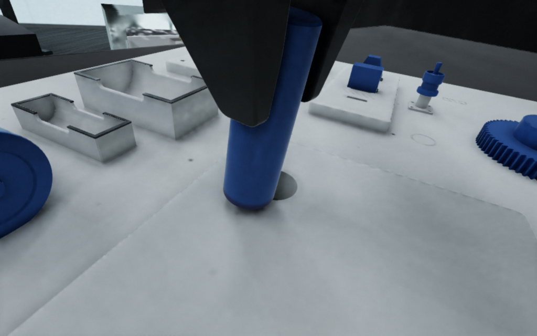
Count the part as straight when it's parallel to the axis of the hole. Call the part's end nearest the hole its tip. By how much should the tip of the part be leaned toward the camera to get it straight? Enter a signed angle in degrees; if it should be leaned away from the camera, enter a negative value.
5°

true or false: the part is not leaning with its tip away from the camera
false

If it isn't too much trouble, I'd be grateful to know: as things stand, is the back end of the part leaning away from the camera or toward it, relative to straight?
Toward

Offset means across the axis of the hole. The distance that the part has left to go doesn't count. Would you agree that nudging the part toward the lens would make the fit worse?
Yes

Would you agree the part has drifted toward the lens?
Yes

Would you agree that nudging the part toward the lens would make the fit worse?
Yes

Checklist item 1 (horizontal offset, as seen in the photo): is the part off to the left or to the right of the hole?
Left

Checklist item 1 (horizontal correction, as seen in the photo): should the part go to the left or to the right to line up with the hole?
Right

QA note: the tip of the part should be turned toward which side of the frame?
Right
